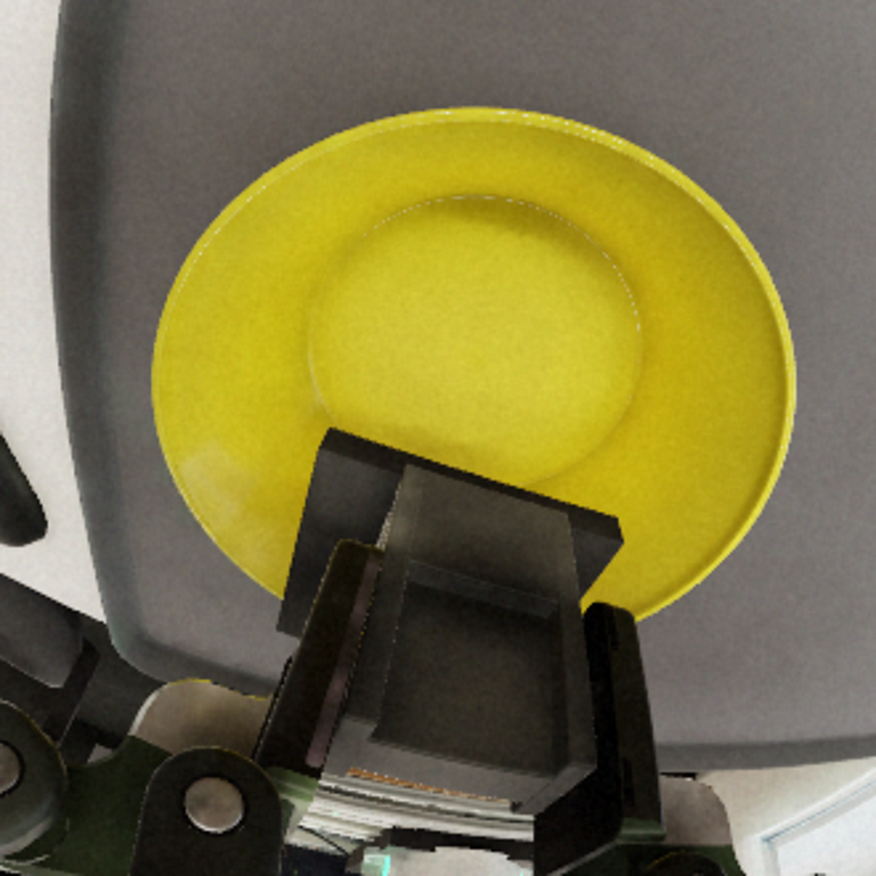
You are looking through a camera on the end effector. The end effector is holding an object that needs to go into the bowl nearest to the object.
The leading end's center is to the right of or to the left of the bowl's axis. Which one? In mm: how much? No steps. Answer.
8.0 mm left

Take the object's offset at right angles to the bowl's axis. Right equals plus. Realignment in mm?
8.0 mm

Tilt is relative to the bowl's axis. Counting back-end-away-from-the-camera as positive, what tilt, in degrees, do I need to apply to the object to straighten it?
6 degrees

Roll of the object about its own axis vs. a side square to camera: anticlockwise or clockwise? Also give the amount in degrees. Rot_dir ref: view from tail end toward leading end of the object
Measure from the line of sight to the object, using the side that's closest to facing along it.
12° clockwise

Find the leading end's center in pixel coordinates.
(429, 582)

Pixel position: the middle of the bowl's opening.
(471, 473)

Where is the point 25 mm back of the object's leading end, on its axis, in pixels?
(414, 676)

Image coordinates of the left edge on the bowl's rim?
(167, 445)

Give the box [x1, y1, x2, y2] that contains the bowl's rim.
[160, 122, 786, 652]

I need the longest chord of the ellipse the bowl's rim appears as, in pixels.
626

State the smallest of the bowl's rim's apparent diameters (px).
528

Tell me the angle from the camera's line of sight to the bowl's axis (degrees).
40

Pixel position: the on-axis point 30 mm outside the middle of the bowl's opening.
(468, 560)

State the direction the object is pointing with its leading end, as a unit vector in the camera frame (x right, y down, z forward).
[0.14, -0.41, 0.90]

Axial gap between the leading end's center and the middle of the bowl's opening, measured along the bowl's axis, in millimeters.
36.6 mm

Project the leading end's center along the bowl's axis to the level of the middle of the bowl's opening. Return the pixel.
(441, 473)

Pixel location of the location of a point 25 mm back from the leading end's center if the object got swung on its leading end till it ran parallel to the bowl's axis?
(416, 683)
